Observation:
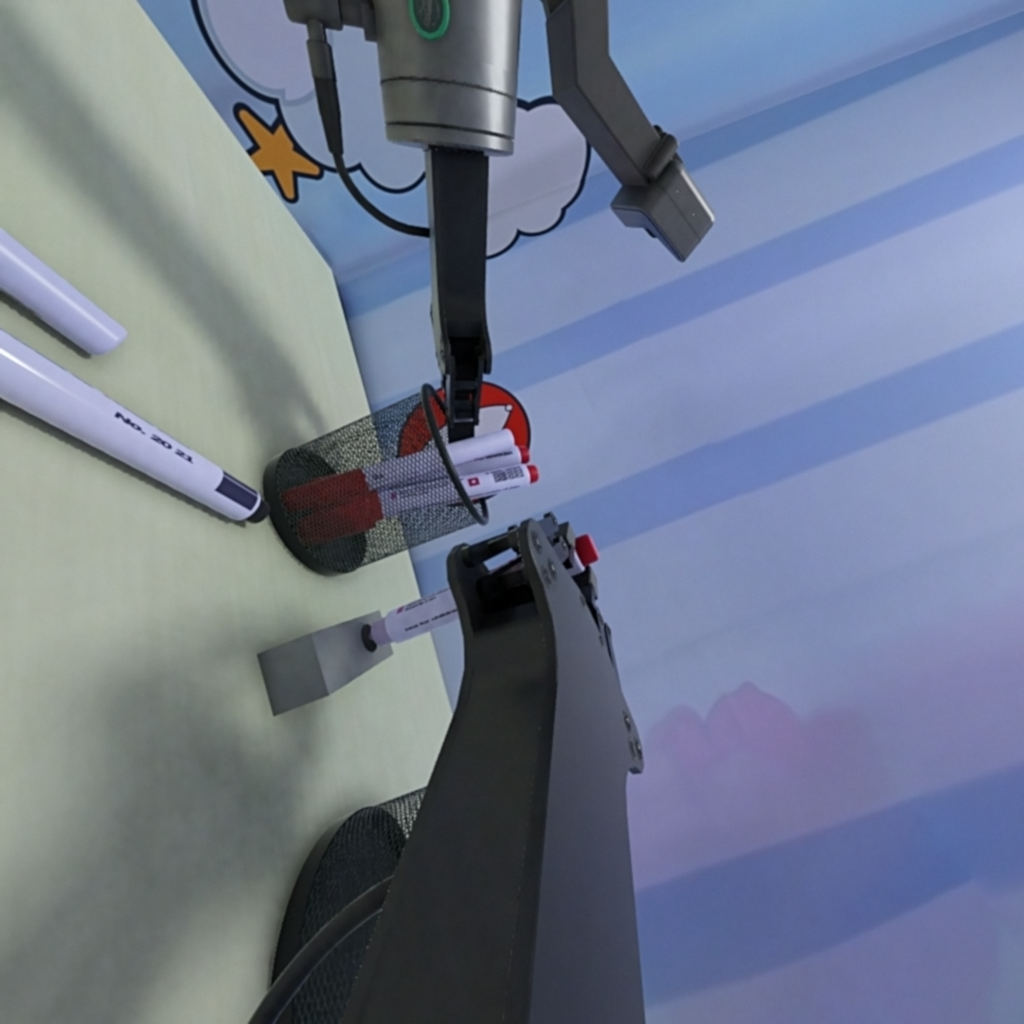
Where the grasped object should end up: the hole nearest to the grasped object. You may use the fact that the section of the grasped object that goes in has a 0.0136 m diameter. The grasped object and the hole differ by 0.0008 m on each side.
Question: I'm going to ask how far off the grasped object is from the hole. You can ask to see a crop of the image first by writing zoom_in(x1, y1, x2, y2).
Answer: zoom_in(330, 560, 470, 700)
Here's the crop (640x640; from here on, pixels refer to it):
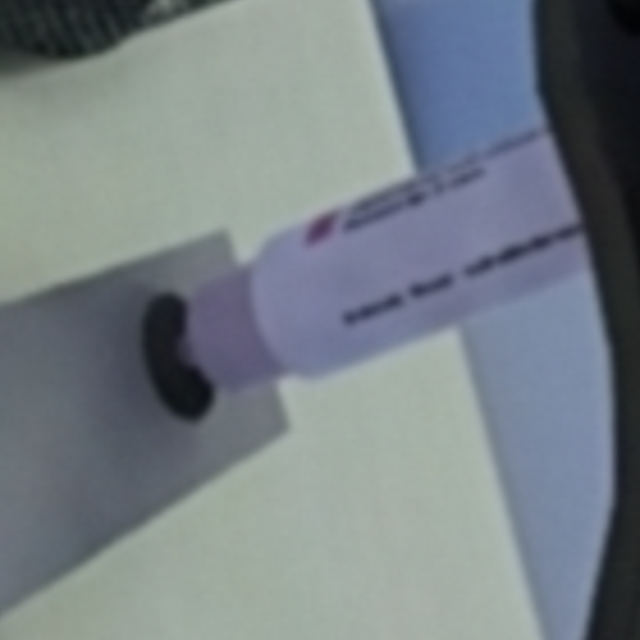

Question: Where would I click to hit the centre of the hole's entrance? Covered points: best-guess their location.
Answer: [180, 356]

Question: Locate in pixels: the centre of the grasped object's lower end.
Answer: [183, 352]

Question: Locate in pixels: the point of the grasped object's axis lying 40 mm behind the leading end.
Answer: [479, 232]

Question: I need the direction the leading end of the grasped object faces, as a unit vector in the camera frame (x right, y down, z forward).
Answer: [-0.89, 0.40, 0.22]

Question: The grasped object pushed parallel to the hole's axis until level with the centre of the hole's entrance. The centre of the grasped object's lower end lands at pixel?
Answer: [171, 357]

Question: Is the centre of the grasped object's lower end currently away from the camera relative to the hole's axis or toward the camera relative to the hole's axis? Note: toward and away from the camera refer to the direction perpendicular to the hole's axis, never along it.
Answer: toward

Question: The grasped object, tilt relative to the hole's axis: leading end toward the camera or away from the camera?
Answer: away
